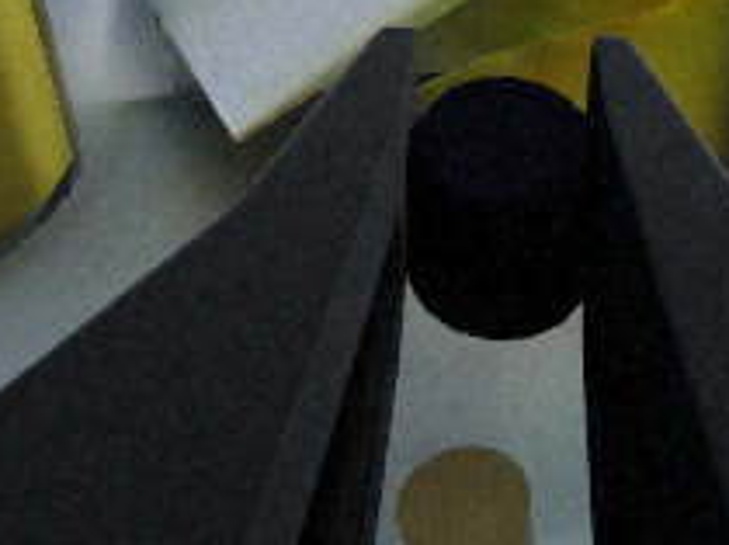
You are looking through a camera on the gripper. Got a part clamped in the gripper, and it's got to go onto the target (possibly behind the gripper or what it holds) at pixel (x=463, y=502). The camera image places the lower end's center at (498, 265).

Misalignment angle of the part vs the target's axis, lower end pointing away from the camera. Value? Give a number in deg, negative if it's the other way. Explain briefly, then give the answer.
If it were straight, the part would be seen about 50° from end-on
It's seen about 41° from end-on
Its top leans 50 - 41 = 9° closer to the camera, so its lower end points farther from the camera
Answer: 9
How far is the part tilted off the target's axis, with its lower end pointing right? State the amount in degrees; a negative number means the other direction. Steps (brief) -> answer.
Lower end at (498, 265)
10 mm back along its center line: (503, 173)
If it were straight, that would be at (481, 162)
The difference has a component of 18.4 px right
At about 12.8 px/mm, that's 18.4 / 12.8 = 1.4 mm
Its top leans asin(1.4 / 10) = 8° that way, so its lower end points left
Answer: -8
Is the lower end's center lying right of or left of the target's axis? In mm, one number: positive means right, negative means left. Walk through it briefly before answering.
Lower end at (498, 265), target at (463, 502)
Gap along the axis ≈ 21.1 mm
Pushed straight on, it lands at (531, 464)
Its miss has a component of 73.8 px right
Scale that way ≈ 11.82 px/mm
Offset = 73.8 / 11.82 = 6.2 mm
Answer: 6.2
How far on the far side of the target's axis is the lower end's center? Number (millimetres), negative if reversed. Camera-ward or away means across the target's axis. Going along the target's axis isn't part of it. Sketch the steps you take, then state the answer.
Lower end at (498, 265), target at (463, 502)
Gap along the axis ≈ 21.1 mm
Pushed straight on, it lands at (531, 464)
Its miss has a component of 22.6 px farther from the camera
Scale that way ≈ 9.97 px/mm
Offset = 22.6 / 9.97 = 2.3 mm
Answer: 2.3
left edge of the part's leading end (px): (405, 275)
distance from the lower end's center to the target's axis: 6.6 mm
